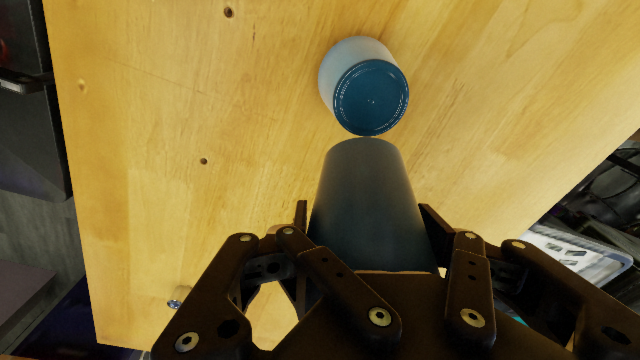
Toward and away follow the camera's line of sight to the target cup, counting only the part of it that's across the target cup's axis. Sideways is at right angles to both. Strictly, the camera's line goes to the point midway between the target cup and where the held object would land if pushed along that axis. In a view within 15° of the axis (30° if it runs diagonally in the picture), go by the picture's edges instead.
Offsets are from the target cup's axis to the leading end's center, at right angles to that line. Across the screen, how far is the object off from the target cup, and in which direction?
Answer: 23 mm to the left
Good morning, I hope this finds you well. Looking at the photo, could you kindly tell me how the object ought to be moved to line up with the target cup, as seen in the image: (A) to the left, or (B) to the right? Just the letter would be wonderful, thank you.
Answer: B
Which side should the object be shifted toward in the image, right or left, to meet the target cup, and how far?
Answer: Right, 23 mm
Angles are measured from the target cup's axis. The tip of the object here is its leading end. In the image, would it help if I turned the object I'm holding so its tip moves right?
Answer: No
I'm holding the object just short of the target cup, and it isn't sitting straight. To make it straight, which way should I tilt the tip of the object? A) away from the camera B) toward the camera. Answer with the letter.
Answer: A
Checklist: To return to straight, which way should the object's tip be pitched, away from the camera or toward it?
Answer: The tip should be pitched 24° away from the camera.
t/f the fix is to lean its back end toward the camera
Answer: true
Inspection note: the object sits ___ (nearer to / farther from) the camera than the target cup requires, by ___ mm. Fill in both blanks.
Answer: Farther from, 29 mm
